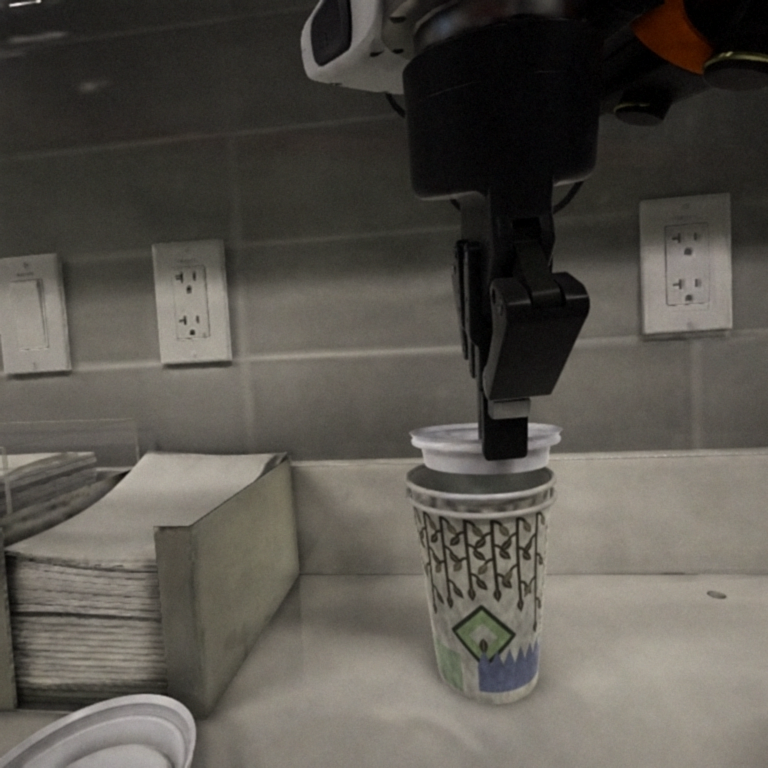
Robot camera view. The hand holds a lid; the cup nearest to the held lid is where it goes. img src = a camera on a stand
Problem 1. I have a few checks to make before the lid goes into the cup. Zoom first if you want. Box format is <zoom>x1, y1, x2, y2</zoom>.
<zoom>330, 340, 630, 640</zoom>
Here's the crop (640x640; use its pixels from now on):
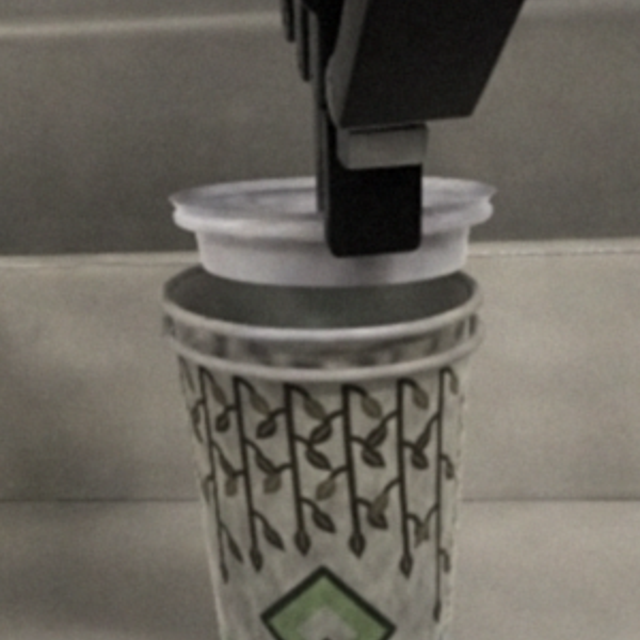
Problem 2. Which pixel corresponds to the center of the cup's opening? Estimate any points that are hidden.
(315,284)
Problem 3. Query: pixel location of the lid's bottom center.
(329,261)
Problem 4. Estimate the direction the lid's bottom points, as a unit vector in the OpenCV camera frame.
[0.05, 1.00, 0.00]
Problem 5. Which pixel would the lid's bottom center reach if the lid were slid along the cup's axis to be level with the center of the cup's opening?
(330,279)
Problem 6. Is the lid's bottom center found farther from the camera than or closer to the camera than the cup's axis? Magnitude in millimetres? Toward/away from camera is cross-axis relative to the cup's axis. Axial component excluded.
Unclear from this view: probably between 2.0 mm farther and 12.0 mm farther. A closer look or another angle would help.
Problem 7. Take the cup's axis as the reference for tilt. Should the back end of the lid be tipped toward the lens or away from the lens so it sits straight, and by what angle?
Toward the lens, 3°
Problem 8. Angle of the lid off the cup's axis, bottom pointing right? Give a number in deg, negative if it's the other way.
0
